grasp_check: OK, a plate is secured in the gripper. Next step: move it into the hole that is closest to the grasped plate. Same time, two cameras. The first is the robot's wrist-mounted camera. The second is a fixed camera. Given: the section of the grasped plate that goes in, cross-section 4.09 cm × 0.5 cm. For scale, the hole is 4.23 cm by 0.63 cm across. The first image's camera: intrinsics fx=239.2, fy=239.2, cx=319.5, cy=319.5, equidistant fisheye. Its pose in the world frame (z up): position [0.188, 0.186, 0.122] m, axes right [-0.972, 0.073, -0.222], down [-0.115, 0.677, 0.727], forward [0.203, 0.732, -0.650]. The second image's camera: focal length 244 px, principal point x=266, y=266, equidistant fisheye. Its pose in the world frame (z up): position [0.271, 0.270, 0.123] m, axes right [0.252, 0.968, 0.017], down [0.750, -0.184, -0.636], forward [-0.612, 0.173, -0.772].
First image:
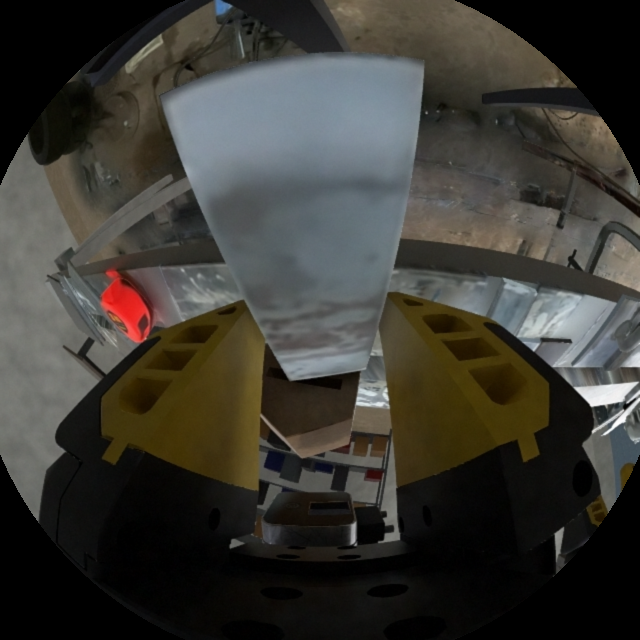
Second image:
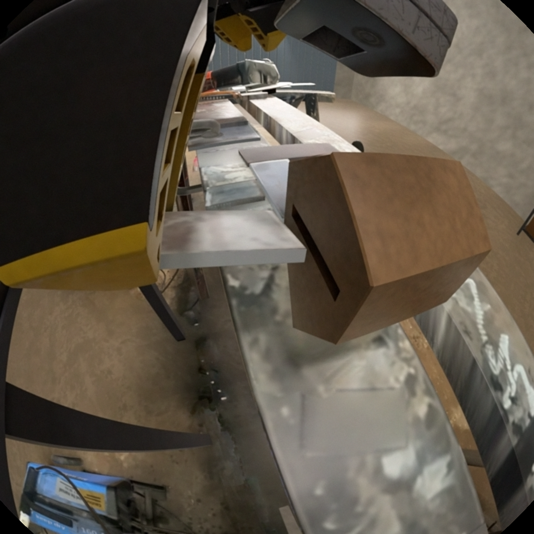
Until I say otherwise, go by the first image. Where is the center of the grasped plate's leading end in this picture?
x=327, y=371

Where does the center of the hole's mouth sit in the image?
x=303, y=378

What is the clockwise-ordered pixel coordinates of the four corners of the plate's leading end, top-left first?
x=289, y=372, x=364, y=361, x=366, y=369, x=289, y=381

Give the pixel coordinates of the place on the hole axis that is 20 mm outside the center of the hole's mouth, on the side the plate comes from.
x=297, y=358

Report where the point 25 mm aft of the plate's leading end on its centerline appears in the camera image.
x=325, y=351

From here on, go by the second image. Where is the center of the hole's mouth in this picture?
x=312, y=246

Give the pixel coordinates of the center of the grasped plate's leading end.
x=286, y=231

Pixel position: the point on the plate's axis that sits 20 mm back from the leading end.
x=234, y=232

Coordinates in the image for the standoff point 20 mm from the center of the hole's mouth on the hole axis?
x=254, y=256

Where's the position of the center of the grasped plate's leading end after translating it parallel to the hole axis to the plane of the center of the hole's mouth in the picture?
x=298, y=230

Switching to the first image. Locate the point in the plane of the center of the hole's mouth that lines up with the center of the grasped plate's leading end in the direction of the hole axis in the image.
x=327, y=376

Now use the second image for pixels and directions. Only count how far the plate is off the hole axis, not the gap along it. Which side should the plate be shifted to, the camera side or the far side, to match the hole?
The camera side, 11.6 mm.

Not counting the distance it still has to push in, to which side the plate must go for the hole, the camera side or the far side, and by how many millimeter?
To the camera side, 11.6 mm.

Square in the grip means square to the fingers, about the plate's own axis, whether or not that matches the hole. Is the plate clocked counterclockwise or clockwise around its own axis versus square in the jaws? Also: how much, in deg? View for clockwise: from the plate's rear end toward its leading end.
7° counterclockwise

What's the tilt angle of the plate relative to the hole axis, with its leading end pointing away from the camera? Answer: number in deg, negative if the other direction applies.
5

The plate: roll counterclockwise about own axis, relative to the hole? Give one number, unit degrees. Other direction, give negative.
20

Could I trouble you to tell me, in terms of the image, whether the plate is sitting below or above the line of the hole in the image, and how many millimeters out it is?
Above, 6.6 mm
